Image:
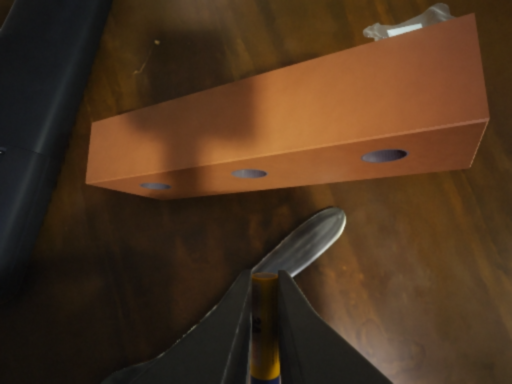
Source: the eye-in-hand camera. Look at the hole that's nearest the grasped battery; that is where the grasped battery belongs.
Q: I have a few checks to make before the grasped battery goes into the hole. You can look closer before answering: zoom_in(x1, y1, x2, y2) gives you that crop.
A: zoom_in(120, 94, 410, 384)
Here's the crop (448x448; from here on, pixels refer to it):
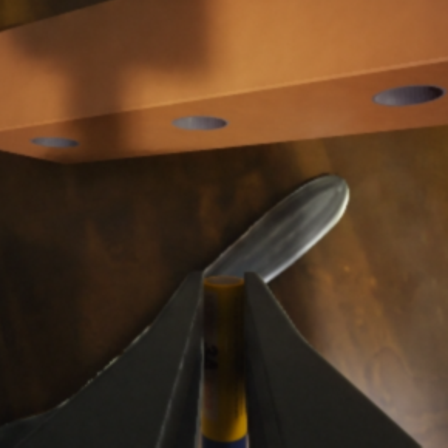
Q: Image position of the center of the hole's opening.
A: [200, 123]
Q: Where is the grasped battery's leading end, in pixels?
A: [223, 280]
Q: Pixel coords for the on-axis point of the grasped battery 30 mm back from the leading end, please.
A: [223, 414]
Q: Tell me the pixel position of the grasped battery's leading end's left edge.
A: [200, 280]
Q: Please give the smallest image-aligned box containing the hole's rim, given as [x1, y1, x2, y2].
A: [174, 116, 226, 129]
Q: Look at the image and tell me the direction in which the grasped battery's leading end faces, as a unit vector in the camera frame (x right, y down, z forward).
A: [0.00, -1.00, 0.02]
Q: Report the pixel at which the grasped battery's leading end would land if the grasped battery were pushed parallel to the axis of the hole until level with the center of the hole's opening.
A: [223, 129]
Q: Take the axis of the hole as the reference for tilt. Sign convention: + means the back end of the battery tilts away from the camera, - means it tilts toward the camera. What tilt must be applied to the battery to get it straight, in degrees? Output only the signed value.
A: -10
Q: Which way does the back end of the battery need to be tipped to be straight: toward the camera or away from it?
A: The back end needs to be tipped toward the camera.
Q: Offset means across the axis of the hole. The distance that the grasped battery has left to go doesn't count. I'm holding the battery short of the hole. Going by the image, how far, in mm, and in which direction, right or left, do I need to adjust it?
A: 5 mm, left
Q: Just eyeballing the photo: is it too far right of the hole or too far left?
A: It's too far right.
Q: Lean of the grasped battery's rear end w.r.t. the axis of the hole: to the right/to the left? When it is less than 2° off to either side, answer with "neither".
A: neither
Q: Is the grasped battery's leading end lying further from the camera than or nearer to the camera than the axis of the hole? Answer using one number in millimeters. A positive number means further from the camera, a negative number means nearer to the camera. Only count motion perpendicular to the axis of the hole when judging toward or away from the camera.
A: 5
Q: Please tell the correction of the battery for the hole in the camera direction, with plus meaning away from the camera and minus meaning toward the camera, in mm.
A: -5 mm
